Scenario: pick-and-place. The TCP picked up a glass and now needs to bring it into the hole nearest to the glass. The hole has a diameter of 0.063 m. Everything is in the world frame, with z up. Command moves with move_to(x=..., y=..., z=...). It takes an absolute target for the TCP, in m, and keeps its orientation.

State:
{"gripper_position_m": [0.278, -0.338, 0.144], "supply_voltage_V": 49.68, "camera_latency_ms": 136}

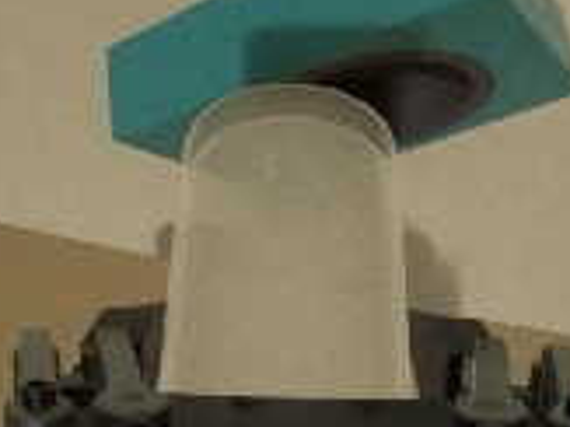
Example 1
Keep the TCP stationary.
move_to(x=0.278, y=-0.338, z=0.144)
